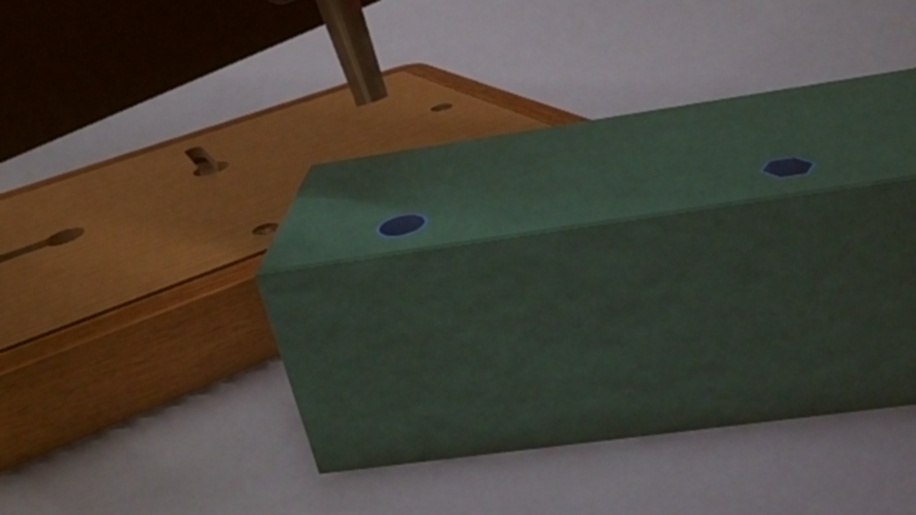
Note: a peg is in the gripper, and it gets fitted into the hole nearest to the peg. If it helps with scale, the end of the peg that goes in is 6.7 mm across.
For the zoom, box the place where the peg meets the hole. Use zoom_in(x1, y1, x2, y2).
zoom_in(230, 0, 600, 370)
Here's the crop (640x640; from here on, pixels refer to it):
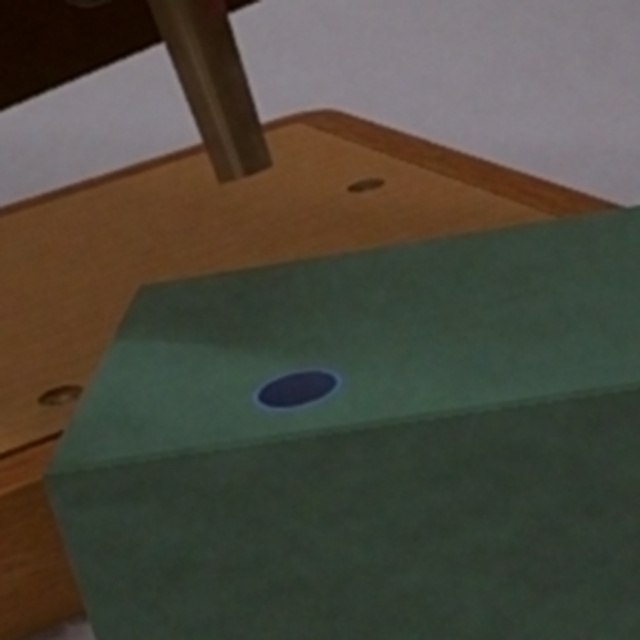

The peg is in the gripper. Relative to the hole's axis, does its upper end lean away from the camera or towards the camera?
away

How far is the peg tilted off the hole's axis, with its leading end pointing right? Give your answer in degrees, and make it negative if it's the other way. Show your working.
Leading end at (246, 174)
10 mm back along its center line: (207, 62)
If it were straight, that would be at (219, 61)
The difference has a component of 11.7 px left
At about 11.83 px/mm, that's 11.7 / 11.83 = 1.0 mm
Its upper end leans asin(1.0 / 10) = 6° that way, so its leading end points right
Answer: +6

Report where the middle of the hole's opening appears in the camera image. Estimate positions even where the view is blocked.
(297, 389)

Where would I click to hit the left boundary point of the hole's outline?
(257, 398)

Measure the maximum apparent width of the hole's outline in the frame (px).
80 px

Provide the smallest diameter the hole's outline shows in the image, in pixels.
32 px

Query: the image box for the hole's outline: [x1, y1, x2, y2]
[257, 371, 336, 407]

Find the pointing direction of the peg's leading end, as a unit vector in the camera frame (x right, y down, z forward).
[0.30, 0.91, 0.27]

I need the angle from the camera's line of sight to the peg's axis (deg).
85°

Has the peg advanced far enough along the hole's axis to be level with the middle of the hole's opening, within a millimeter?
no

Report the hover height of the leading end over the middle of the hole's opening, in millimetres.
20.9 mm

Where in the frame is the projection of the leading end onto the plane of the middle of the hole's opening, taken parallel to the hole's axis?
(296, 387)
